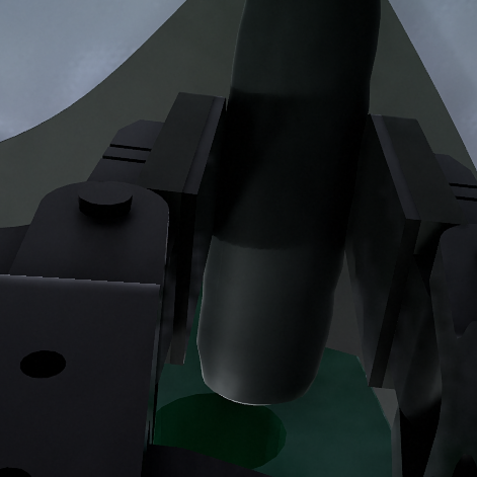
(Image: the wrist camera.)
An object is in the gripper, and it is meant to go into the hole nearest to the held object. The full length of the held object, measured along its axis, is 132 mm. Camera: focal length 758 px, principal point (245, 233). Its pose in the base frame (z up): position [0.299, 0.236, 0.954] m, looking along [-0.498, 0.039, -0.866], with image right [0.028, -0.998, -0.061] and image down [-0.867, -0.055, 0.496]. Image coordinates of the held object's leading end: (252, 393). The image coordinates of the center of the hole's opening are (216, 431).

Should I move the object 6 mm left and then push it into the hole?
Not yet. Tilt the object's rear end 3° left and 4° closer to the camera, pivoting on its leading end. Then make that move, and slide it straight in.
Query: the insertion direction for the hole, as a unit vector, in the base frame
[-1.00, 0.04, 0.00]
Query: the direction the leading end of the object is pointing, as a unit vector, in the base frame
[-0.99, 0.10, 0.08]
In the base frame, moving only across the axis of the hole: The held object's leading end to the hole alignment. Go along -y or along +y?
+y
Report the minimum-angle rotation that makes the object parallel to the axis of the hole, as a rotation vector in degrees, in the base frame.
[0, -4, 3]
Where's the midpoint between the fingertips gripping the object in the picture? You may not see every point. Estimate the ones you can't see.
(288, 185)
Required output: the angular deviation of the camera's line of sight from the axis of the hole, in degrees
45°
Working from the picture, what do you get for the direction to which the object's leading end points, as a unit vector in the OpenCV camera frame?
[-0.13, 0.89, 0.43]
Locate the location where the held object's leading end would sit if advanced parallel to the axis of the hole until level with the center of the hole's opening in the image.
(247, 437)
